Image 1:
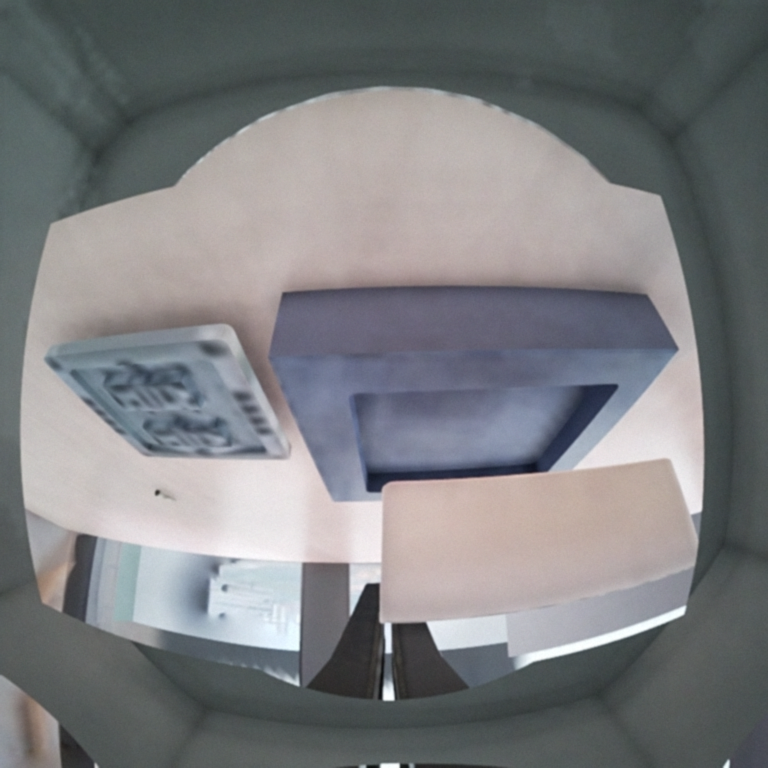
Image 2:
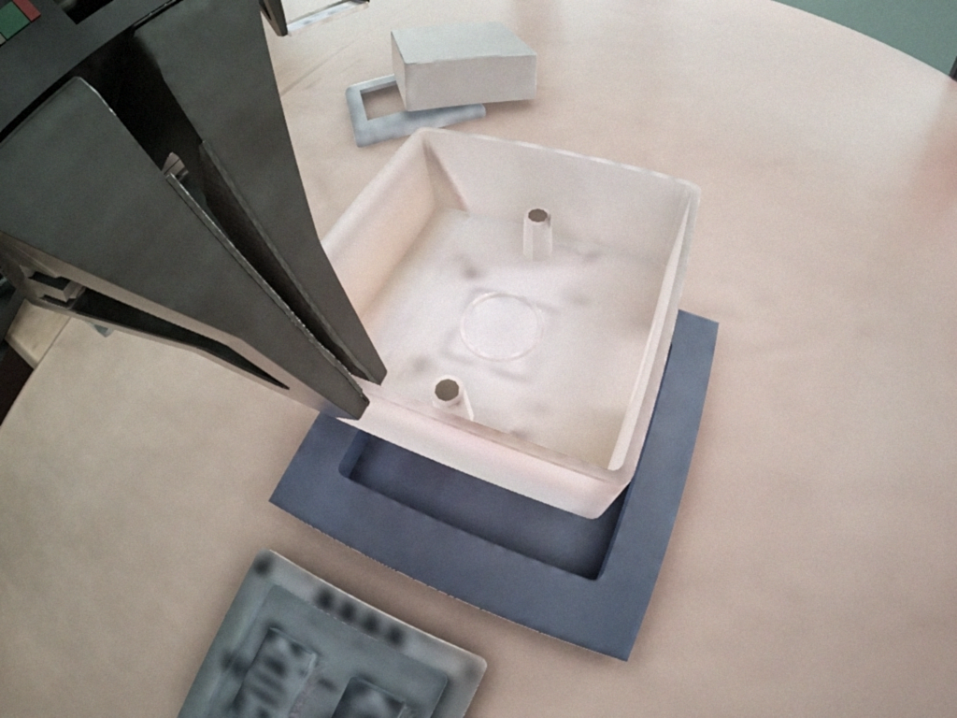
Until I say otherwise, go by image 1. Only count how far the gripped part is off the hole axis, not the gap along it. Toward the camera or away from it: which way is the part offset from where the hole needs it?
Toward
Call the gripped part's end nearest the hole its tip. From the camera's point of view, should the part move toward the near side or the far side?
Toward the far side.
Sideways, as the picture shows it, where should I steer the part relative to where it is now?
Further left
